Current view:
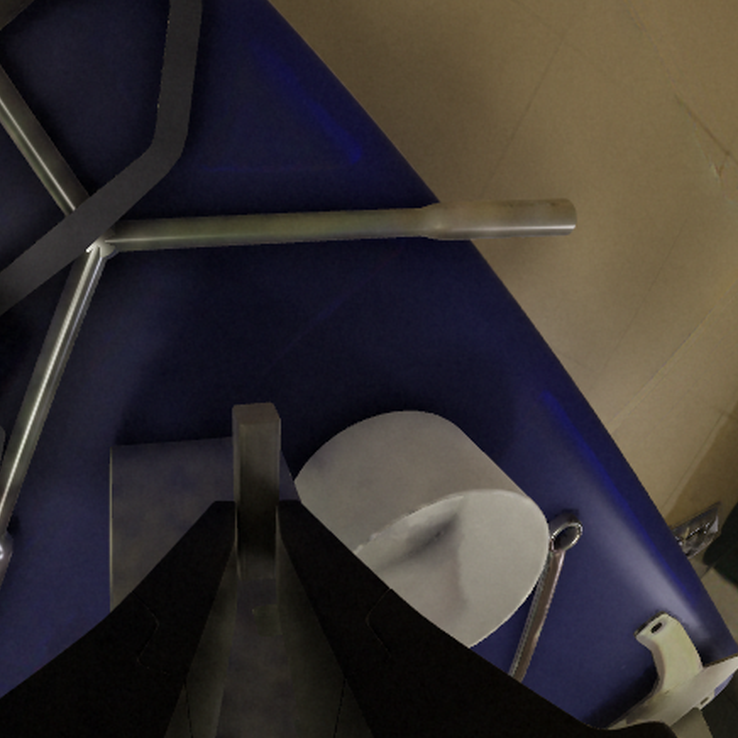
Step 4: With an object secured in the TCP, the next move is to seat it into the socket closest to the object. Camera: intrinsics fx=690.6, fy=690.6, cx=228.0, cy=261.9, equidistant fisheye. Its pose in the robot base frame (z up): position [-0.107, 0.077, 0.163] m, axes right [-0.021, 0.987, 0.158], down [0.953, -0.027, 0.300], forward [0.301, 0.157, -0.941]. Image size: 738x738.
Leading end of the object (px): (255, 569)
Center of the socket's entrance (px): (277, 619)
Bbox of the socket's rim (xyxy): [251, 601, 303, 637]
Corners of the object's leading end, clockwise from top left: (234, 559), (270, 556), (278, 578), (239, 583)
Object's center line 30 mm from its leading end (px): (256, 427)
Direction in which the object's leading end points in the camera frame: [0.02, 0.97, 0.23]
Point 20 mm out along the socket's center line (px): (279, 545)
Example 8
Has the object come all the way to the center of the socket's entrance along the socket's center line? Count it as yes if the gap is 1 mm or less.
No
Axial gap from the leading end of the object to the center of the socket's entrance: 13.8 mm
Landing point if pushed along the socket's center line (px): (255, 618)
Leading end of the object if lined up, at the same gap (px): (279, 569)
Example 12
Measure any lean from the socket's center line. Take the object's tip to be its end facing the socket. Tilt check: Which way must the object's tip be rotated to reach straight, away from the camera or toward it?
The tip must be rotated 4° away from the camera.
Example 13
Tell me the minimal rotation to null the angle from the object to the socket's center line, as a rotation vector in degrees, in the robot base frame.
[0, 4, 1]
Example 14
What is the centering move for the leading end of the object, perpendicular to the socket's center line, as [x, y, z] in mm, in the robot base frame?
[-0.2, 4.1, 1.0]
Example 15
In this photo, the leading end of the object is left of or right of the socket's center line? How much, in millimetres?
Left, 4.3 mm
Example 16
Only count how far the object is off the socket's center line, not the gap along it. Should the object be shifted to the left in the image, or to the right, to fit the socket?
It should be shifted to the right.
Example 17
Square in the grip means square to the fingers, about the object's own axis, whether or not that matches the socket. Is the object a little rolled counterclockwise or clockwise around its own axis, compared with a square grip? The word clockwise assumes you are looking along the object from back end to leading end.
Counterclockwise
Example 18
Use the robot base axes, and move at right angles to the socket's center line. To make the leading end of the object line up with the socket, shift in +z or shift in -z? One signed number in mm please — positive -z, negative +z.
-1.0
